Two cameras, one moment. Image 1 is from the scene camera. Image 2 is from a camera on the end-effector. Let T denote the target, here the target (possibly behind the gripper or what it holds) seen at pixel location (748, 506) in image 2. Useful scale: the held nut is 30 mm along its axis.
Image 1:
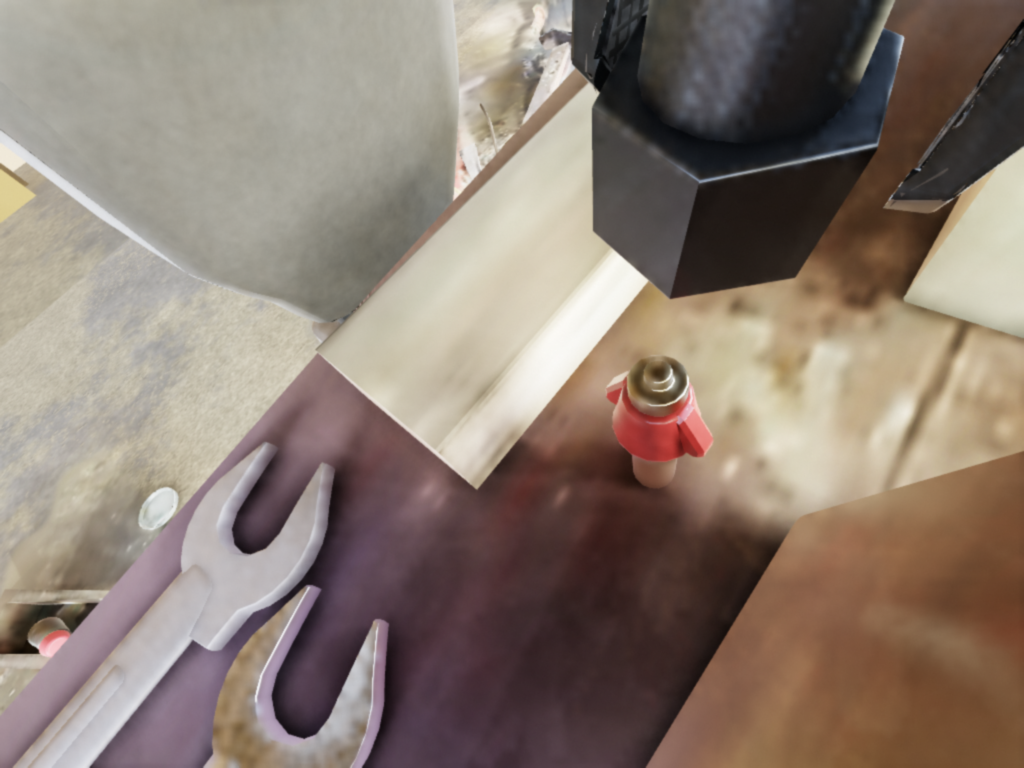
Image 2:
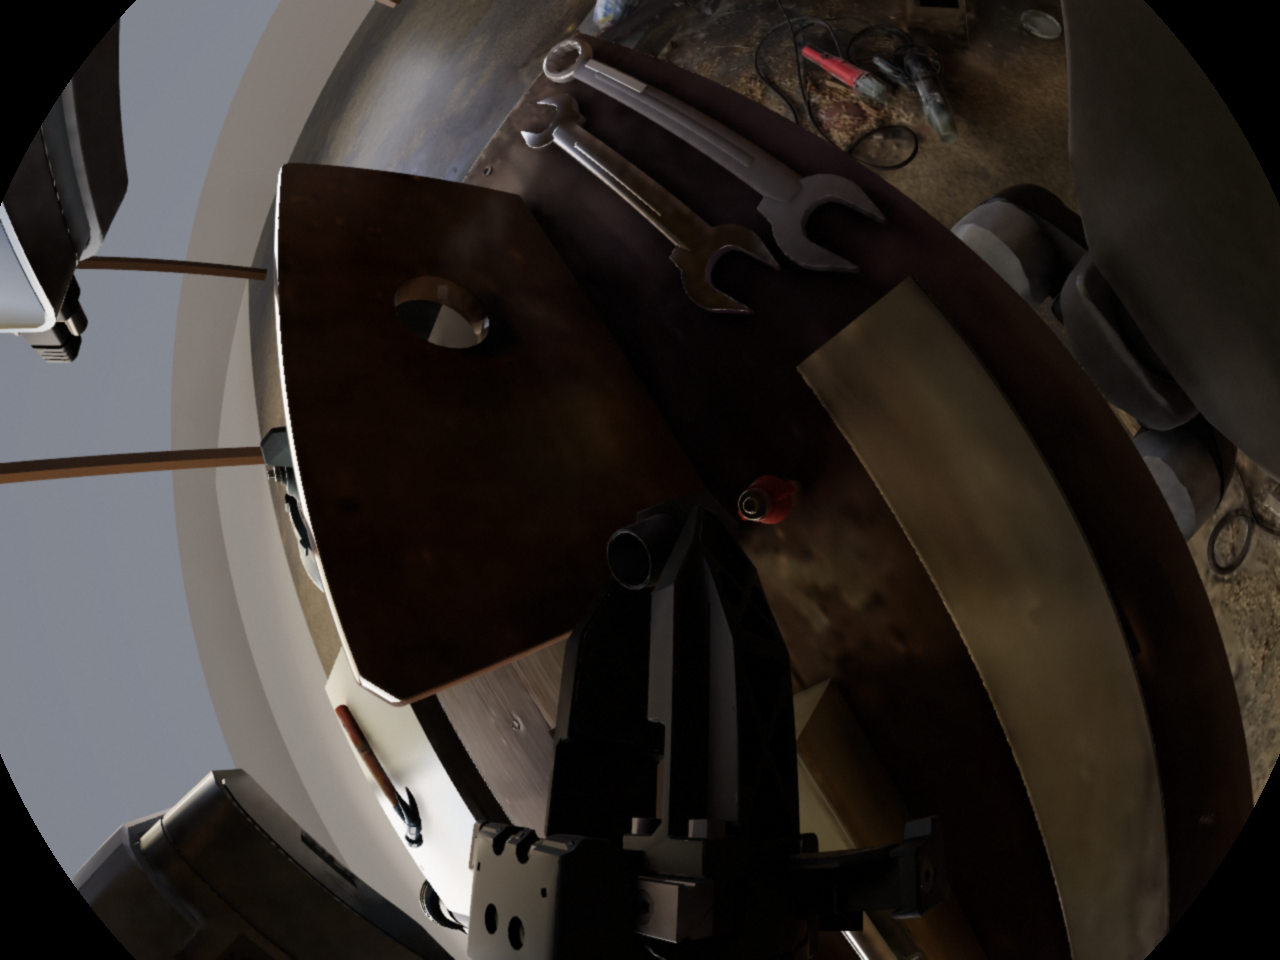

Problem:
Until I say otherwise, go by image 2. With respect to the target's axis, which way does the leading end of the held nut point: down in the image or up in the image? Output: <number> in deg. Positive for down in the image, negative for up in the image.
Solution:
0
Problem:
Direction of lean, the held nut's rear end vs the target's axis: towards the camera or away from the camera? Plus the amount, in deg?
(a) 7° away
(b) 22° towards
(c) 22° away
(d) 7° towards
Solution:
a
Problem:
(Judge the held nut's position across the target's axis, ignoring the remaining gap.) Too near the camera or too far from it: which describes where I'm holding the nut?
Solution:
Too far from it.
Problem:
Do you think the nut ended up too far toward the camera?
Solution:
No
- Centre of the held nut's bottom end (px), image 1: (702, 213)
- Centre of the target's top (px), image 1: (658, 370)
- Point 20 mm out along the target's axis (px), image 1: (661, 297)
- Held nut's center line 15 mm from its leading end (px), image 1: (740, 82)
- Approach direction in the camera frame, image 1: [0.24, 0.49, 0.84]
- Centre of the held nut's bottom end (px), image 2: (701, 534)
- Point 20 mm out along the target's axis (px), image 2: (724, 513)
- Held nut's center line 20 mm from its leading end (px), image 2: (656, 550)
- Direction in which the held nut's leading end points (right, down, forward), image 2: [0.66, -0.11, 0.74]
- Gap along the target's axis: 33.4 mm
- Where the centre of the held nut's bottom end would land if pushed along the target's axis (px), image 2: (746, 518)
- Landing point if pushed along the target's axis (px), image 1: (682, 365)
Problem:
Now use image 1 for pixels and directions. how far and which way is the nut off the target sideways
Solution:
4.0 mm right
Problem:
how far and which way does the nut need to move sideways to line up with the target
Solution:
4.0 mm left
